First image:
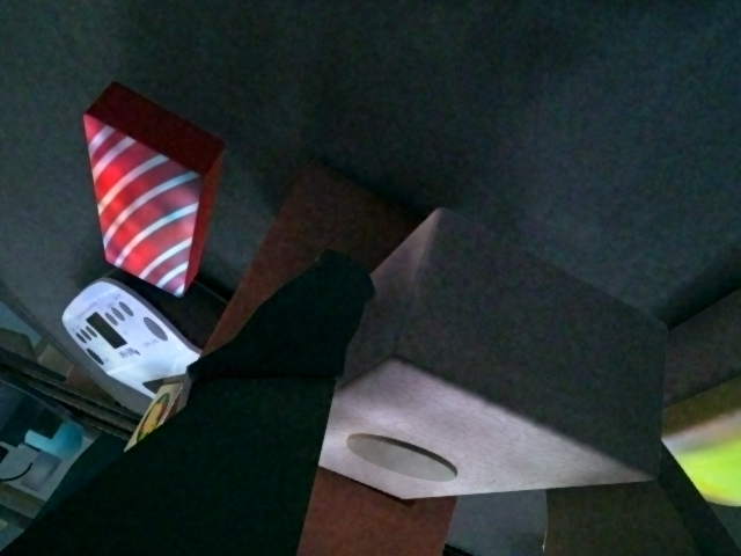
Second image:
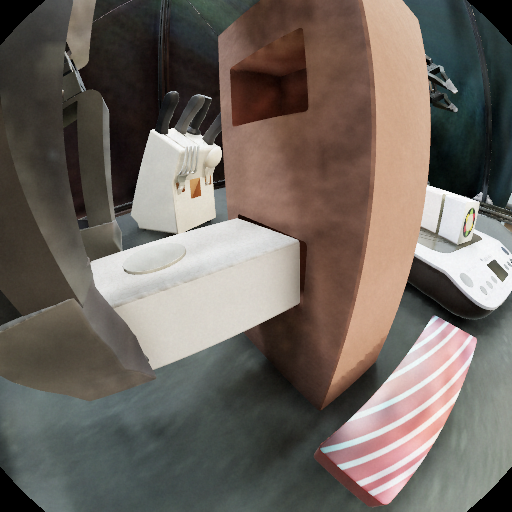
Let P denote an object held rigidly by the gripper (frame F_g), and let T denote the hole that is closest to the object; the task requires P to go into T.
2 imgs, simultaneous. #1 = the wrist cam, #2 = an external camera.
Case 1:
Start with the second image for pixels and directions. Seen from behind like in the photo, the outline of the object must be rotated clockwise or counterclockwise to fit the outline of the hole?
clockwise
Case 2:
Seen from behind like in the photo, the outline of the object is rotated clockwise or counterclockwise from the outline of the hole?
counterclockwise
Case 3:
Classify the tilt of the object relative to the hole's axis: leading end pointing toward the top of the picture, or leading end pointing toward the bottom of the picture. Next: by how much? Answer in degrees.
1° up
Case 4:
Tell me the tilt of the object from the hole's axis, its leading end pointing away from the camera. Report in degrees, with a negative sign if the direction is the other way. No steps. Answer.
-1
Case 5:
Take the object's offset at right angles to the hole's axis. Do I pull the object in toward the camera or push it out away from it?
Push it out away from the camera, 2.6 mm.
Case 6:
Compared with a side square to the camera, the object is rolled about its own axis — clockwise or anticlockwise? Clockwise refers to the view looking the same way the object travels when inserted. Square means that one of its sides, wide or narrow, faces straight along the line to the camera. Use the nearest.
clockwise
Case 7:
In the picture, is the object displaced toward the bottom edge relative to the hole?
No
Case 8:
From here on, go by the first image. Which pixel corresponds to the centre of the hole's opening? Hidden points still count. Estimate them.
(355, 419)
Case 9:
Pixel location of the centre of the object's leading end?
(347, 424)
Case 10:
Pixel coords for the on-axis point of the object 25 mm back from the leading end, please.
(391, 405)
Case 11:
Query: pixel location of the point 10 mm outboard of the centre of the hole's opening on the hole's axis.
(371, 414)
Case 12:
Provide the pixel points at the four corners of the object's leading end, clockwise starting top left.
(291, 350), (428, 410), (404, 500), (255, 441)
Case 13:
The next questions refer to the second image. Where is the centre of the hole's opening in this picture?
(266, 258)
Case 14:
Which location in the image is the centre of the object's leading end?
(266, 255)
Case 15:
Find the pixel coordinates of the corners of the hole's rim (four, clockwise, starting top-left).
(237, 213), (307, 243), (301, 313), (241, 267)
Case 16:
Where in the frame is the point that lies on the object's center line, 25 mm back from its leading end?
(199, 279)
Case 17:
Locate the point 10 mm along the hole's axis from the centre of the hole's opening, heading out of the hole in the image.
(242, 266)
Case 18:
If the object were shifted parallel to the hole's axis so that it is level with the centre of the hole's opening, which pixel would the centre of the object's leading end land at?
(269, 254)
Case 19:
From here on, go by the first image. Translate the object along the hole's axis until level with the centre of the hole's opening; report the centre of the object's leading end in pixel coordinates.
(345, 425)
